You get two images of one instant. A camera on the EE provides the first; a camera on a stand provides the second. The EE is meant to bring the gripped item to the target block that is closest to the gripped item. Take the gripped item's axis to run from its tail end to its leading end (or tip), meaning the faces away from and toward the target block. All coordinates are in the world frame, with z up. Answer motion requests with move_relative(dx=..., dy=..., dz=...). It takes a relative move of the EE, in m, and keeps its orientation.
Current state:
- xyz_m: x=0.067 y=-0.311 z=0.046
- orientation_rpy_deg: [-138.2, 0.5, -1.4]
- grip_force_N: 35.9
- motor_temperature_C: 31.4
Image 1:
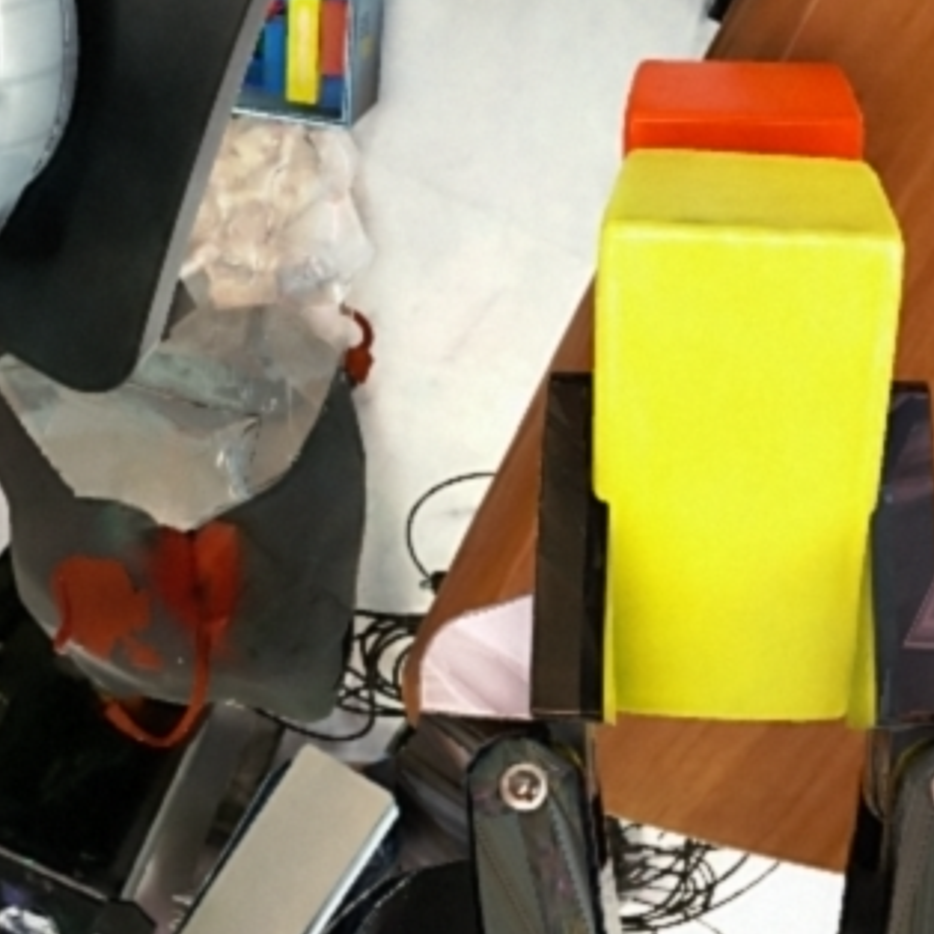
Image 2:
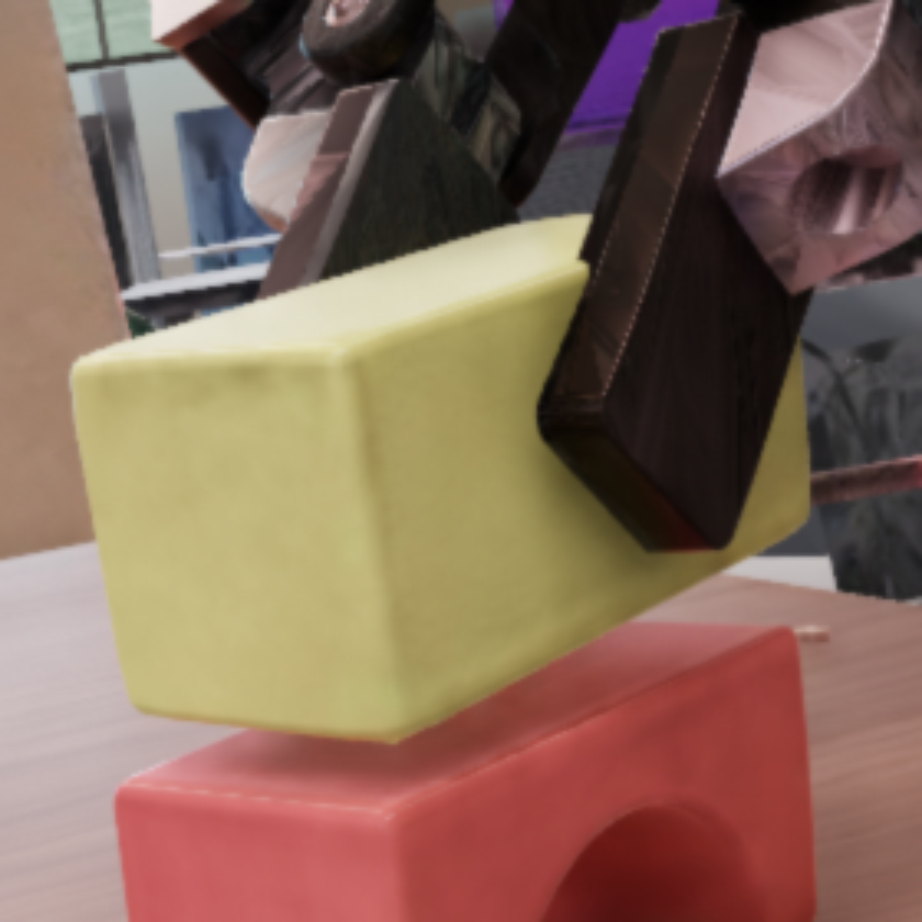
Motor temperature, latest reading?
31.4 C
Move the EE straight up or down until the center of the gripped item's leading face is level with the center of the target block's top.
move_relative(dx=0.000, dy=0.000, dz=-0.006)
